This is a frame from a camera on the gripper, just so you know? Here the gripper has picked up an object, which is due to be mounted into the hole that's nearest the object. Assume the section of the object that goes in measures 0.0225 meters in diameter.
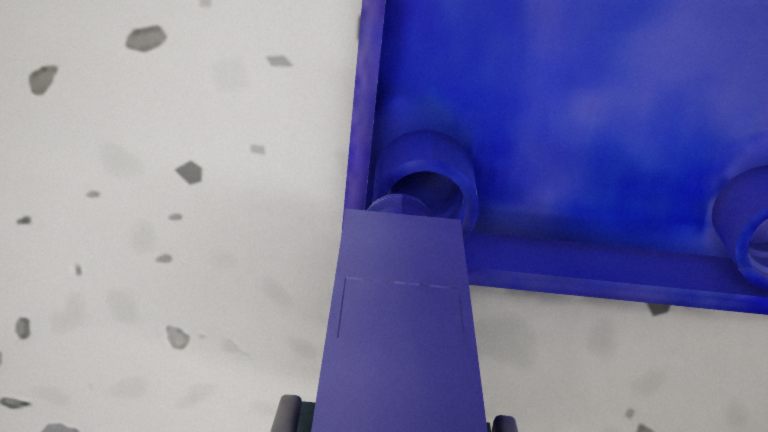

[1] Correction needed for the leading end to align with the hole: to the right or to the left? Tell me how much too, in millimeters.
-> 7.9 mm right
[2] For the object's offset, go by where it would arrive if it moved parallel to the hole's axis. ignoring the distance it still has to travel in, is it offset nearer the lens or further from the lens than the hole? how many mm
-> nearer the lens, 2.6 mm
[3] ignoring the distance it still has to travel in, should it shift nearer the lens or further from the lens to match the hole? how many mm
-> further from the lens, 2.6 mm
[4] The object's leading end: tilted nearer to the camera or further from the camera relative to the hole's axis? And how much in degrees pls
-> 2° further
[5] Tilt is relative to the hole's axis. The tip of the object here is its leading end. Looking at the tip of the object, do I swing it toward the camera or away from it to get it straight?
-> Toward
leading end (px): (398, 225)
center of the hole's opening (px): (425, 208)
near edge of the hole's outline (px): (425, 170)
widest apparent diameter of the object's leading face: 71 px
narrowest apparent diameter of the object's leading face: 64 px
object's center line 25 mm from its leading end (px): (397, 264)
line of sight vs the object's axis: 25°
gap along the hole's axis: 16.4 mm
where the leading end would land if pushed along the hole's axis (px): (399, 201)
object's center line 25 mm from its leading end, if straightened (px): (397, 268)
